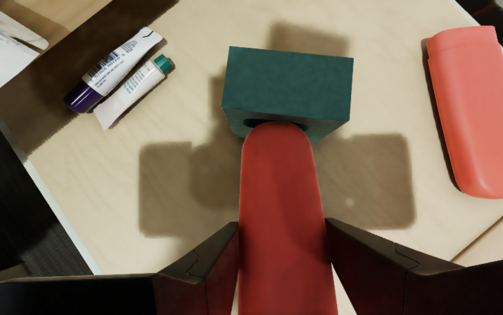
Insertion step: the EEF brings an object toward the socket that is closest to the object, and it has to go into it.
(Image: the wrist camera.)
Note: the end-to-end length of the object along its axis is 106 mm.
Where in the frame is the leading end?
(274, 124)
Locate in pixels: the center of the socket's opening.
(274, 126)
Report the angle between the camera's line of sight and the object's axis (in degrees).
68°
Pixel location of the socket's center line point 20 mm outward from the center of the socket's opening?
(271, 162)
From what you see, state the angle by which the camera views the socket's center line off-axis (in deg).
75°
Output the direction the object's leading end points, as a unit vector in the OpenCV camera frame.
[-0.04, -0.97, 0.23]
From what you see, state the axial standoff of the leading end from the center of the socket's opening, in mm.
1.1 mm
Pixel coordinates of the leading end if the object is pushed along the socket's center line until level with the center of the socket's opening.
(274, 122)
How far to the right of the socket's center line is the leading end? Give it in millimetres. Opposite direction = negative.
-0.4
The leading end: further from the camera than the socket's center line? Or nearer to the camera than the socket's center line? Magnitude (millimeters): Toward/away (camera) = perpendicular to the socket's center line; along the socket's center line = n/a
nearer, 7.5 mm
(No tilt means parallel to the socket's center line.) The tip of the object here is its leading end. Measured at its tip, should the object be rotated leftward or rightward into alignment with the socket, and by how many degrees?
Rightward, 9°
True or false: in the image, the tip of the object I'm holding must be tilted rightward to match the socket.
True
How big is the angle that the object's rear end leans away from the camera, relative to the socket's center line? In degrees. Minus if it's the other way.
-7
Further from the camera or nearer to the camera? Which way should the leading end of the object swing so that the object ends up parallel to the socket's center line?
nearer
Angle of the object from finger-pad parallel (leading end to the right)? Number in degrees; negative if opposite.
0
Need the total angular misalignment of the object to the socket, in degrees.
11°
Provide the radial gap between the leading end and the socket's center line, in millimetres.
7.5 mm
